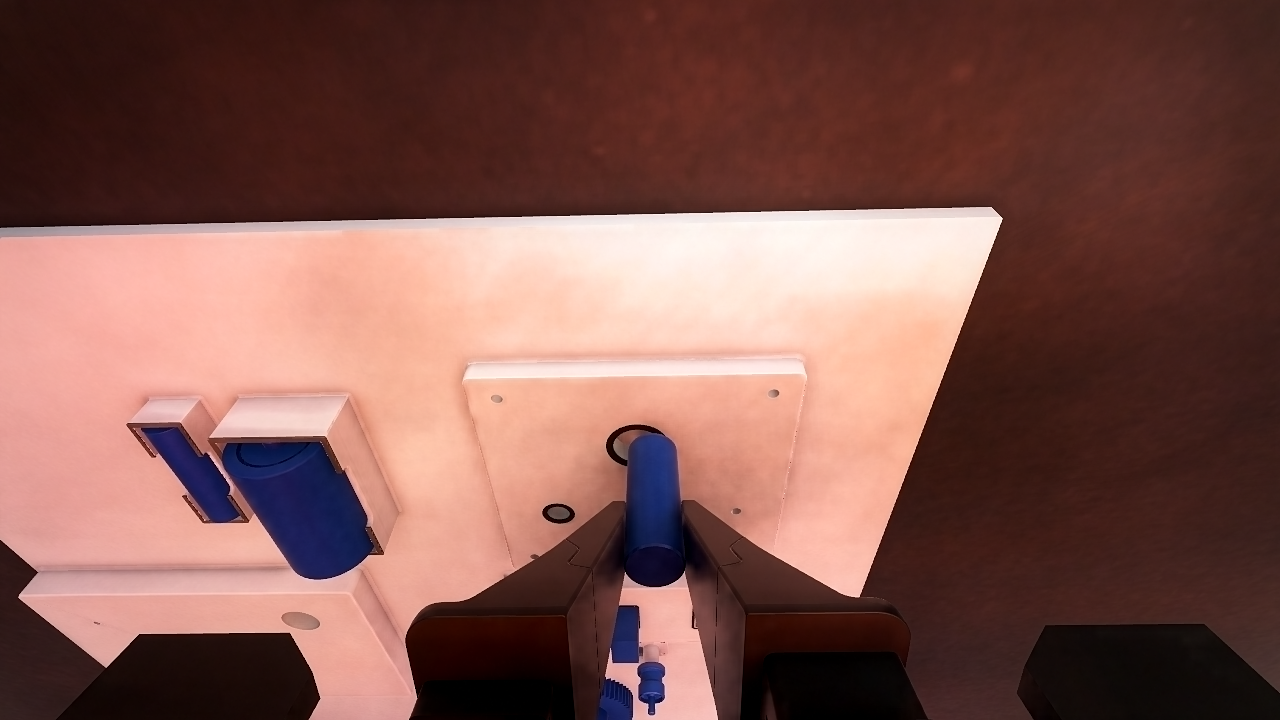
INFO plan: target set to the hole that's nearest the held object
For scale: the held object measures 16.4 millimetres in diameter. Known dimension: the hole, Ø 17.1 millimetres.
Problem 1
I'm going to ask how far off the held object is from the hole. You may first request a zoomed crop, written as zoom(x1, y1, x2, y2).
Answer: zoom(500, 340, 810, 650)
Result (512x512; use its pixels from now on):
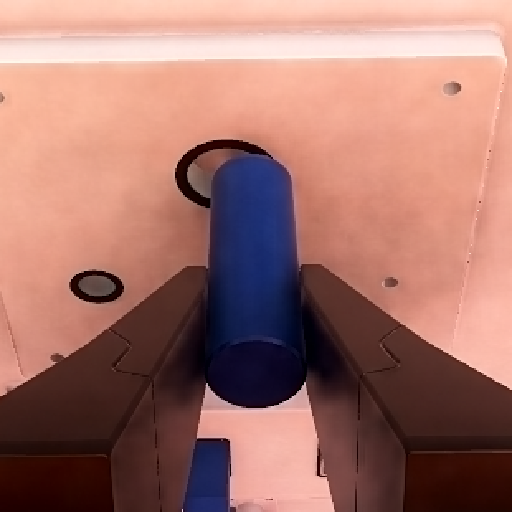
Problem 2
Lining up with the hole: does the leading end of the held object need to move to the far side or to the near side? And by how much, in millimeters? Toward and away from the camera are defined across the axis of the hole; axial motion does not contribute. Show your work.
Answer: Leading end at (251, 185), hole at (227, 176)
Gap along the axis ≈ 8.5 mm
Pushed straight in, it lands at (251, 155)
Its miss has a component of 21.5 px to the near side
Scale that way ≈ 3.29 px/mm
Offset = 21.5 / 3.29 = 6.5 mm
Answer: Far side, 6.5 mm
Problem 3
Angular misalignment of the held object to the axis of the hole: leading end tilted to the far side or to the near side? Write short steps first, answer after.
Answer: If it were straight, the held object would be seen about 48° from end-on
It's seen about 38° from end-on
Its rear end leans 48 - 38 = 10° to the near side, so its leading end points to the far side
Answer: Far side
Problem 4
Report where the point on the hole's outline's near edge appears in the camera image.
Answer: (226, 147)
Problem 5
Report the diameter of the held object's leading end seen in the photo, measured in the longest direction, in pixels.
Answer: 81 px
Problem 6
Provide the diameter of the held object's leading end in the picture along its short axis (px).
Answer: 64 px
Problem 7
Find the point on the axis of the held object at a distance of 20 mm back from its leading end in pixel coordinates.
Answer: (253, 252)
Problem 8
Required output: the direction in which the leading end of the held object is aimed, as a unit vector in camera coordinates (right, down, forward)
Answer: [0.01, -0.49, 0.87]
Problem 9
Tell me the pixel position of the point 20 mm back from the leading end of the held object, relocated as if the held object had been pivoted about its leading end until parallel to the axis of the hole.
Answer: (253, 265)
